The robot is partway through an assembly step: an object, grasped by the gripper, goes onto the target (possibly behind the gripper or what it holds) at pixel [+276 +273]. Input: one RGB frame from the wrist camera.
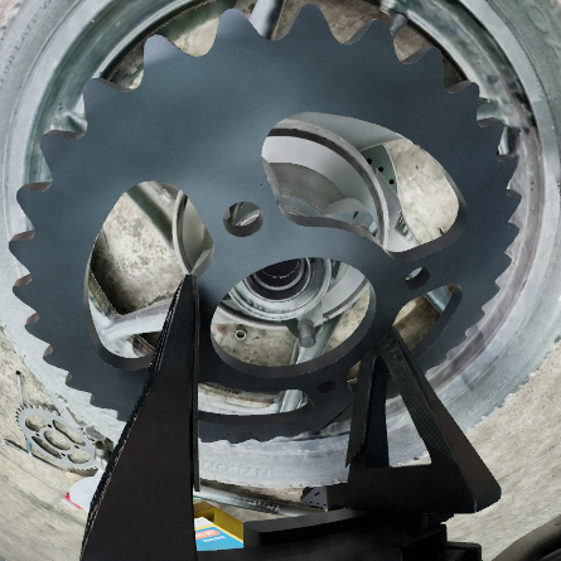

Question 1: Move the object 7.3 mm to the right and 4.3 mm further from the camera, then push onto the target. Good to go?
Not yet. That move goes the wrong way. Tilt the object's rear end 12.8° to the left and 14.8° nearer to the camera, pivoting on its leading end. Move the object 7.3 mm to the left and 4.3 mm further from the camera. Then push it straight on.

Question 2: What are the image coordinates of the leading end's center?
(292, 315)

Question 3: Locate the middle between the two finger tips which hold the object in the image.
(298, 315)

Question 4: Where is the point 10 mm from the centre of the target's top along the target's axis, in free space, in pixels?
(275, 281)

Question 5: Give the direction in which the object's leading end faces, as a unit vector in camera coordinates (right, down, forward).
[-0.25, -0.67, 0.70]

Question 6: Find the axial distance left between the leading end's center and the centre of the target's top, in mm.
48.6

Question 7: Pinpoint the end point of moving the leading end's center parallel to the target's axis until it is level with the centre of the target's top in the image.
(291, 265)
